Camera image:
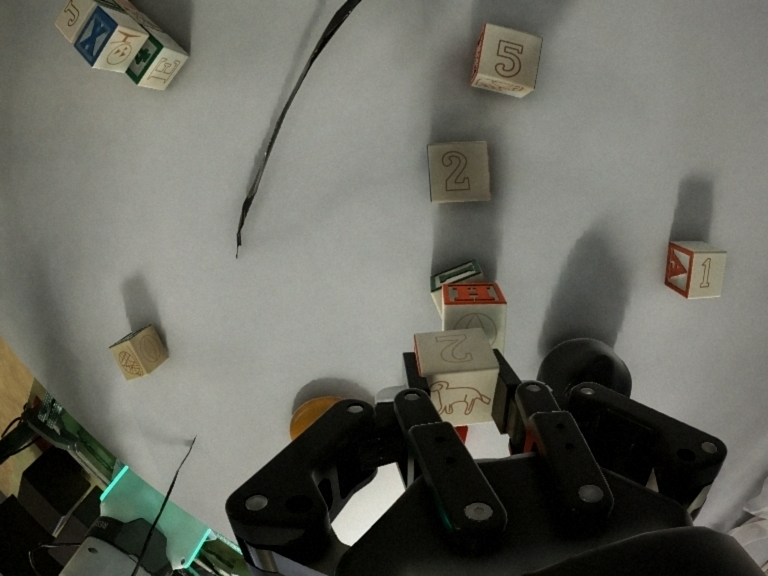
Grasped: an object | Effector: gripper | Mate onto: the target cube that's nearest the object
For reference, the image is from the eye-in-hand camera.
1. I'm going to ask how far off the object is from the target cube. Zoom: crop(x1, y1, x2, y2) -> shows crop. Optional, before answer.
crop(350, 240, 530, 420)
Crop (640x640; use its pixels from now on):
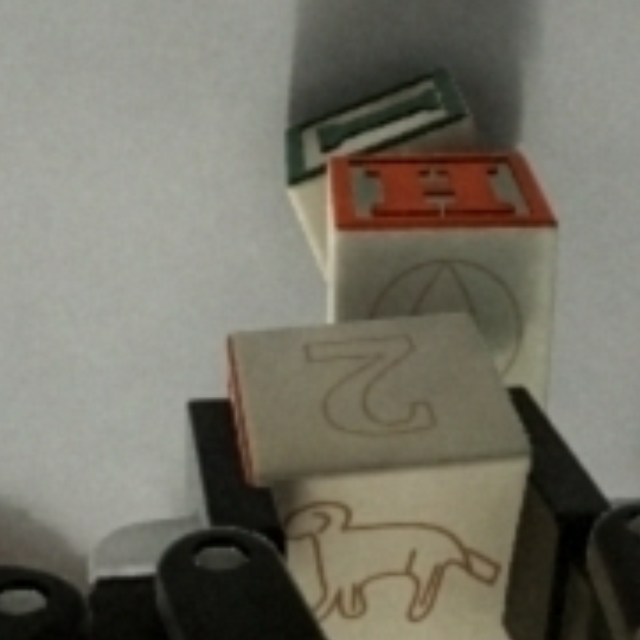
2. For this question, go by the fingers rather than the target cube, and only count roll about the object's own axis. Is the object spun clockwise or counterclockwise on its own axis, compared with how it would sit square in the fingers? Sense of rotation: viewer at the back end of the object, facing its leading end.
Counterclockwise
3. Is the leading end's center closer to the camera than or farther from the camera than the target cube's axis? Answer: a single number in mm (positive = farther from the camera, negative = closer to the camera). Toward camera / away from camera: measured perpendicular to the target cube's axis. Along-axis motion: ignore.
5.1
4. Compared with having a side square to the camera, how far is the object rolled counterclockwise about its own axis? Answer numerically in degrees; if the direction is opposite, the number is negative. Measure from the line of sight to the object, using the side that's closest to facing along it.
-14
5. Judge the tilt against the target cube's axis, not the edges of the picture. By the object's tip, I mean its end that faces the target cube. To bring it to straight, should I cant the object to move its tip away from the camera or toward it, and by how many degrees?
Tip away from the camera, 7°
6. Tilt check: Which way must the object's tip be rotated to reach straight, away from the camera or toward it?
The tip must be rotated 7° away from the camera.
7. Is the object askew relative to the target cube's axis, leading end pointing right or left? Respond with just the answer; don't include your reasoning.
Left
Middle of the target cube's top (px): [444, 334]
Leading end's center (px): [348, 417]
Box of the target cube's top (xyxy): [331, 222, 562, 439]
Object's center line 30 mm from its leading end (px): [391, 567]
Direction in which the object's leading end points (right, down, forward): [-0.02, -0.40, 0.91]
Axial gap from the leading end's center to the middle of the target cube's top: 8.9 mm
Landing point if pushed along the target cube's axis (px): [346, 385]
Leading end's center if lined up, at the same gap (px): [452, 364]
